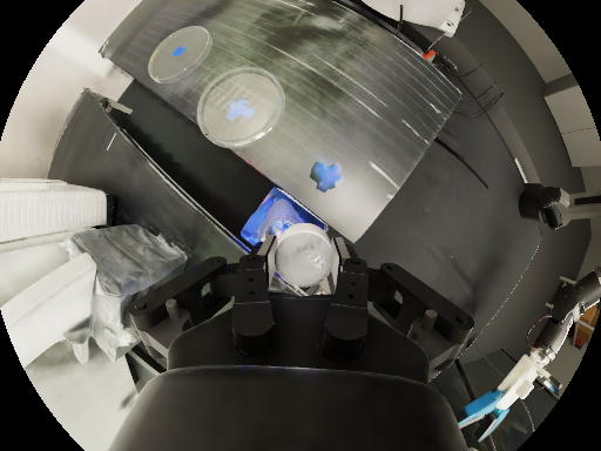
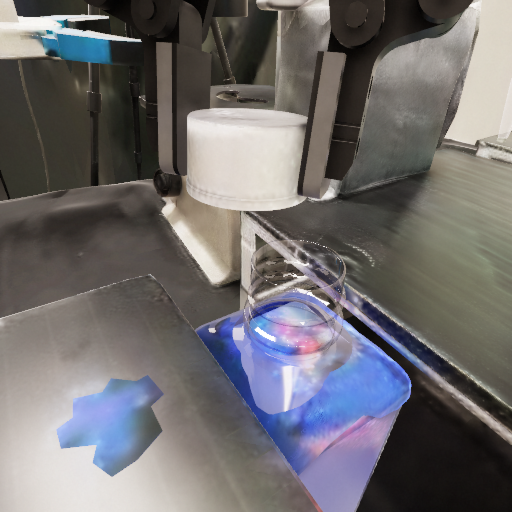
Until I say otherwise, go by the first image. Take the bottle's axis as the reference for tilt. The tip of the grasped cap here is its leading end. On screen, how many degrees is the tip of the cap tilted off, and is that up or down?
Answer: 5°, up

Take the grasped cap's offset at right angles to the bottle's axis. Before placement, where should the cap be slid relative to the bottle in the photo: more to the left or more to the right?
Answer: It should be slid more to the left.

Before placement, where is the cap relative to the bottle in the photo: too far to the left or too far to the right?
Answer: It's too far to the right.

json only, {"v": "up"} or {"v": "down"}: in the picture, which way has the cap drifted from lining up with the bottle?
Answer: {"v": "down"}

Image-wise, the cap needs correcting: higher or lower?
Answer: Higher
